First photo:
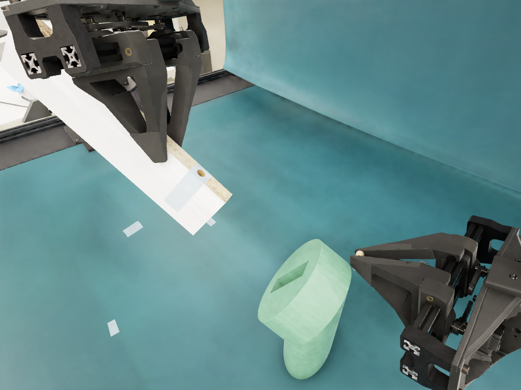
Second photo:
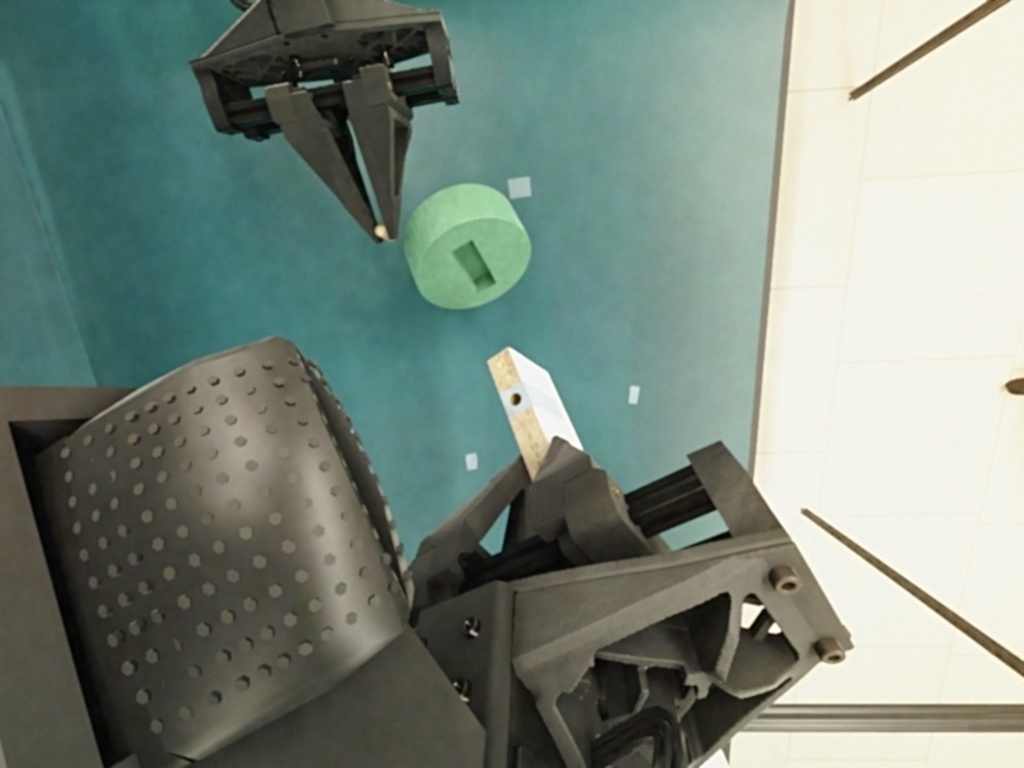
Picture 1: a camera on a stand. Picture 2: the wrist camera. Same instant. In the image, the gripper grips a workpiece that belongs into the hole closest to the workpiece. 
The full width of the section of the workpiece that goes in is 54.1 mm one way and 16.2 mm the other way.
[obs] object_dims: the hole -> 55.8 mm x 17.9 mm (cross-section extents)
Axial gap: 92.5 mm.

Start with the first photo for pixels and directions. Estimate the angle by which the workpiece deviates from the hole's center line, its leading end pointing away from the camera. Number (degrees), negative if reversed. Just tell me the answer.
3.2
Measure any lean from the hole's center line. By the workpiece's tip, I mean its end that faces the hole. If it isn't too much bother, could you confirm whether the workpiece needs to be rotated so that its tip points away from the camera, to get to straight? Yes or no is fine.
No
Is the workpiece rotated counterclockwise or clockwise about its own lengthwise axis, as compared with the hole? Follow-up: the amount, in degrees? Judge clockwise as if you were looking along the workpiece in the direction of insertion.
13.7° counterclockwise
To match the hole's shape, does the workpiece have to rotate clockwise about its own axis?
yes
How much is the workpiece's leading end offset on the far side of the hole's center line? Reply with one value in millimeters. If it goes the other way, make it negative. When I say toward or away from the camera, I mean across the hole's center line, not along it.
-1
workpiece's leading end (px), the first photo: [212, 215]
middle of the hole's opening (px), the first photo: [288, 277]
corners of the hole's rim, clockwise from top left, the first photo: [276, 279], [308, 260], [302, 275], [270, 293]
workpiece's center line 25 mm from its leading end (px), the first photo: [191, 197]
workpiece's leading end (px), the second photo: [519, 367]
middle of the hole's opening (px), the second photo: [475, 268]
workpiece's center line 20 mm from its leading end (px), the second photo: [530, 392]
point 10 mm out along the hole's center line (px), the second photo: [479, 278]
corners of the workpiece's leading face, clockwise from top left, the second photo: [487, 361], [508, 347], [547, 372], [528, 383]
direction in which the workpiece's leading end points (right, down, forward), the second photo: [-0.33, -0.82, 0.46]
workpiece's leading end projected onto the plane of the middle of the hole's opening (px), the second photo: [474, 267]
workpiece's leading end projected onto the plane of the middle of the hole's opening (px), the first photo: [289, 277]
